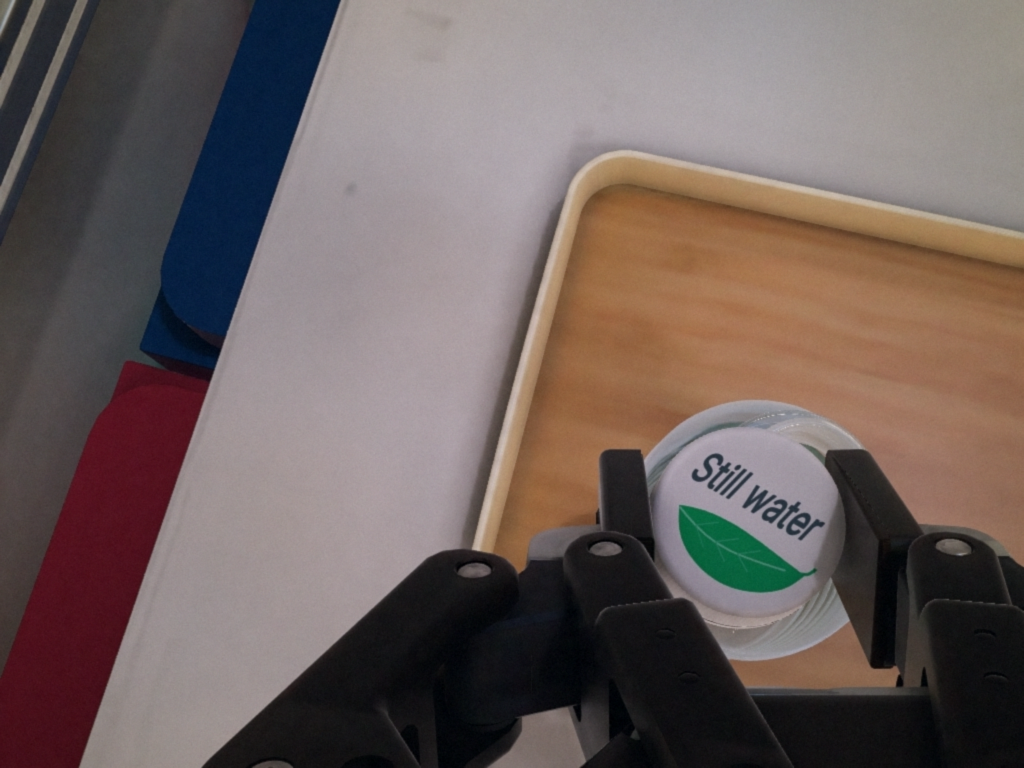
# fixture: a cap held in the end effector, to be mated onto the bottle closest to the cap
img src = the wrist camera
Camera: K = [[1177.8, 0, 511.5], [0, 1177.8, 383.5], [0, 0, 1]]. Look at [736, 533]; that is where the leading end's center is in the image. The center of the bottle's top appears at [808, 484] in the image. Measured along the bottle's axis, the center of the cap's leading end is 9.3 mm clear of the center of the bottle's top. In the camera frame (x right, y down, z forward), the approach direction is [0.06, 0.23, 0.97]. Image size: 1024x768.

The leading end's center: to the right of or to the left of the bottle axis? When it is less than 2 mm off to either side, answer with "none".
left
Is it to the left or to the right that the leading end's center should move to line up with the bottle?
right
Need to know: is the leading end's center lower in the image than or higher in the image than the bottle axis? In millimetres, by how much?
lower, 10 mm
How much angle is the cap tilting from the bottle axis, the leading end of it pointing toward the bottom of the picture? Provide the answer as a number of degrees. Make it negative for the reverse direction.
3
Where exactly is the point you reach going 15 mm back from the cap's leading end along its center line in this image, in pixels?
[748, 519]
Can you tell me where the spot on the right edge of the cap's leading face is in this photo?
[830, 533]
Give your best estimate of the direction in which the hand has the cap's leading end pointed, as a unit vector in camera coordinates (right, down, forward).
[0.05, 0.28, 0.96]
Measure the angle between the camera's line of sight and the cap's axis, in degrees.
12°
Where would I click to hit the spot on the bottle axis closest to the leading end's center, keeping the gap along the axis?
[818, 476]
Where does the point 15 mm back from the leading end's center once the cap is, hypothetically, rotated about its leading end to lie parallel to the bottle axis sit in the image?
[748, 523]
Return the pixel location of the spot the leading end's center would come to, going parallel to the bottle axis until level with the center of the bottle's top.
[729, 539]
